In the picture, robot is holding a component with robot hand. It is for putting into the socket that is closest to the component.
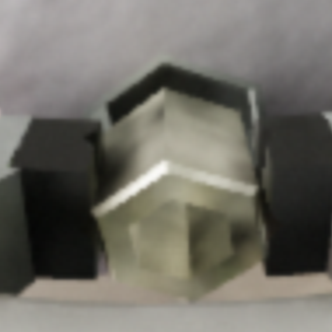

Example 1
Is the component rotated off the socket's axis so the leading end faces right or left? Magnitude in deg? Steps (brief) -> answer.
Leading end at [177, 154]
20 mm back along its center line: [181, 232]
If it were straight, that would be at [179, 235]
The difference has a component of 1.4 px right
At about 7.89 px/mm, that's 1.4 / 7.89 = 0.2 mm
Its rear end leans asin(0.2 / 20) = 1° that way, so its leading end points left
Final answer: 1° left
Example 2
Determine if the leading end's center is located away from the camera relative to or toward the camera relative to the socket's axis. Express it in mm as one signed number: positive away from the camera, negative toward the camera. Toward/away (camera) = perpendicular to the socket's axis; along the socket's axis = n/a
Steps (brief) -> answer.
Leading end at [177, 154], socket at [179, 142]
Gap along the axis ≈ 0.6 mm
Pushed straight in, it lands at [177, 153]
Its miss has a component of 10.3 px away from the camera
Scale that way ≈ 5.31 px/mm
Offset = 10.3 / 5.31 = 1.9 mm
Final answer: 1.9
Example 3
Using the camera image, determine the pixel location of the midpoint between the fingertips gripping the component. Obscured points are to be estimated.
[178, 156]
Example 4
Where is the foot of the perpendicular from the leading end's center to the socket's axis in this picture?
[179, 144]
